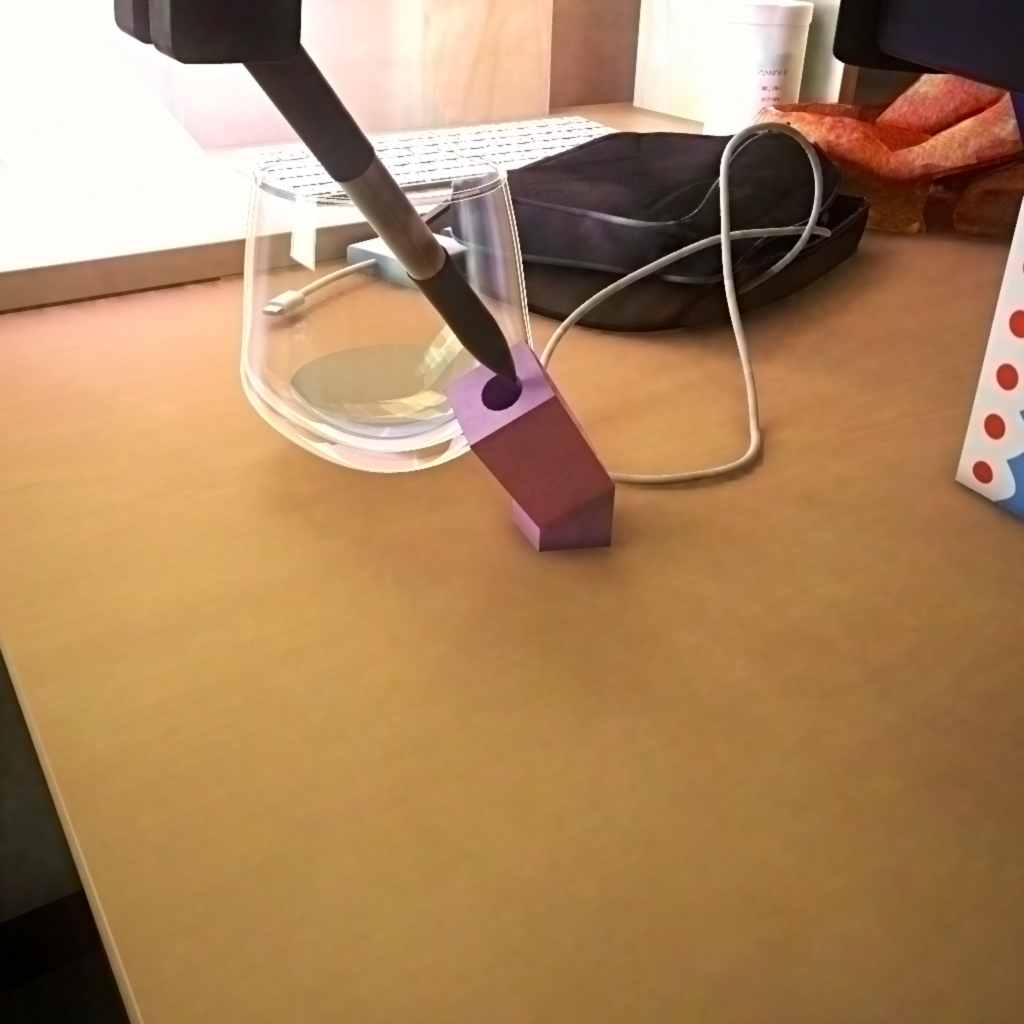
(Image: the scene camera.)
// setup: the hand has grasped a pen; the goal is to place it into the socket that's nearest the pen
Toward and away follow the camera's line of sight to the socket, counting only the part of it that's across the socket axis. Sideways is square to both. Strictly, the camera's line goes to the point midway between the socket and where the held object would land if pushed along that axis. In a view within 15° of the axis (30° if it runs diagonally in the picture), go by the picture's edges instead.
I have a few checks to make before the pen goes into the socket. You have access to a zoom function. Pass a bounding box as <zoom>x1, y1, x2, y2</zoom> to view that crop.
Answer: <zoom>440, 290, 570, 420</zoom>
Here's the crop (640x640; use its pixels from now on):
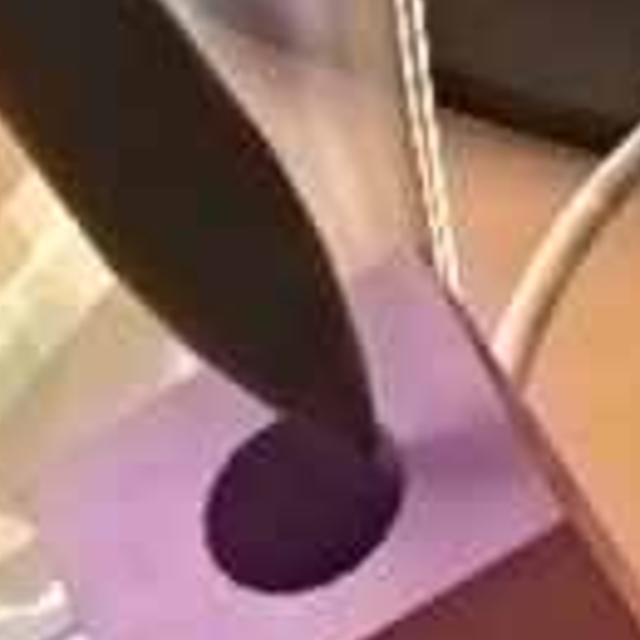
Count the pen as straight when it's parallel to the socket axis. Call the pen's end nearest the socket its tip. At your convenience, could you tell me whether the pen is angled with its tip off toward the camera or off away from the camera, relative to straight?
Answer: Away
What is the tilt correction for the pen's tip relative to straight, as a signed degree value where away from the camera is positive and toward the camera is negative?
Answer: -2.4°
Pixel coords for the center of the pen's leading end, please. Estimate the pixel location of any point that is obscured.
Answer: [367, 446]
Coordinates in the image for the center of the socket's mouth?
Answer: [304, 500]
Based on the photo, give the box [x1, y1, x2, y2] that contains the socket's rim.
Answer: [204, 406, 406, 594]
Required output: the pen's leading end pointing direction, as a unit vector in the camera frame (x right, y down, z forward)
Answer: [0.37, 0.39, 0.84]
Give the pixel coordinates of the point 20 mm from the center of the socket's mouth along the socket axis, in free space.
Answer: [146, 284]
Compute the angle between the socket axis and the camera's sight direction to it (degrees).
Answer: 40.4
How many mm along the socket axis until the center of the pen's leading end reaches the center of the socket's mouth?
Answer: 1.7 mm
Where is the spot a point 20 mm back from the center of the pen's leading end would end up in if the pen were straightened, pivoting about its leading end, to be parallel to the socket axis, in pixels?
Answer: [212, 225]
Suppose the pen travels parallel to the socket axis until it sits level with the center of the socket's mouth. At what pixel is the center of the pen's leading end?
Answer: [379, 463]
